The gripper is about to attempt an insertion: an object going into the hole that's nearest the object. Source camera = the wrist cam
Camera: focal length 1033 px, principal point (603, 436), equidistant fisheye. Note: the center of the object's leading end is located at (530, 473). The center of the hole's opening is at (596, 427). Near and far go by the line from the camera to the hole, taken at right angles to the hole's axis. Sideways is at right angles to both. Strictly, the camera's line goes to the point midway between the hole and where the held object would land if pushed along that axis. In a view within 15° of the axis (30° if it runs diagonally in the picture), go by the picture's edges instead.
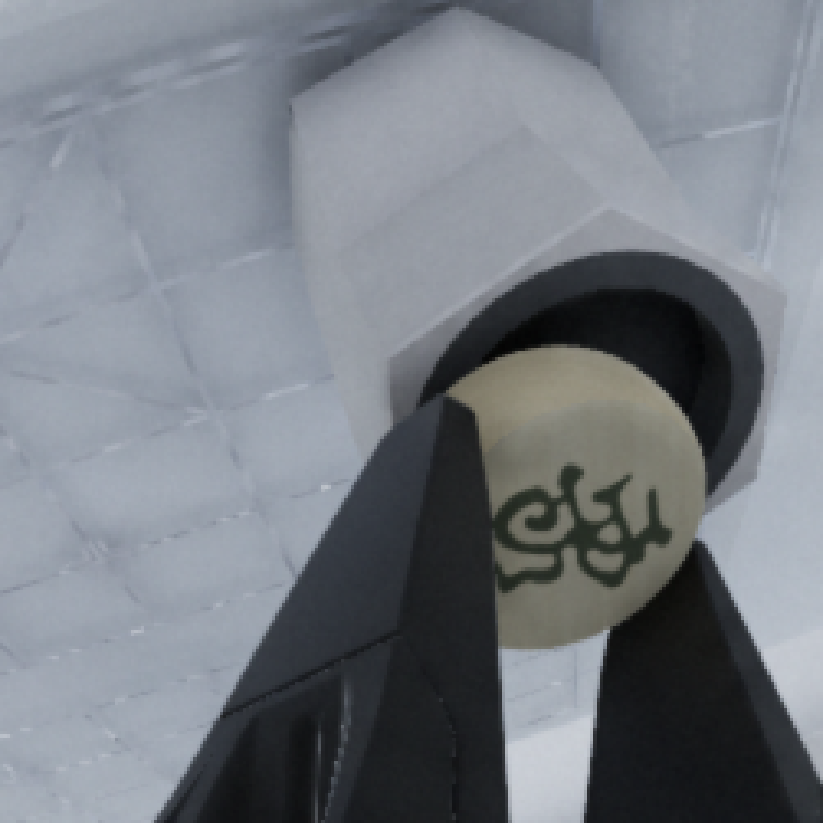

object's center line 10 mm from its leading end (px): (563, 518)
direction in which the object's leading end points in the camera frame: [-0.43, -0.49, 0.76]
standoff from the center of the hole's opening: 1.6 mm
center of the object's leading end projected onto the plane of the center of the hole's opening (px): (525, 465)

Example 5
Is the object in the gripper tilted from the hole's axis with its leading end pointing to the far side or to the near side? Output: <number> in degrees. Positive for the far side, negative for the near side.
2

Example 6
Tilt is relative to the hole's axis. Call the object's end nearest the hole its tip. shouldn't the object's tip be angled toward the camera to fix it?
yes

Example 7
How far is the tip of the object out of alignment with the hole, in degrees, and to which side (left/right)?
4 degrees, left
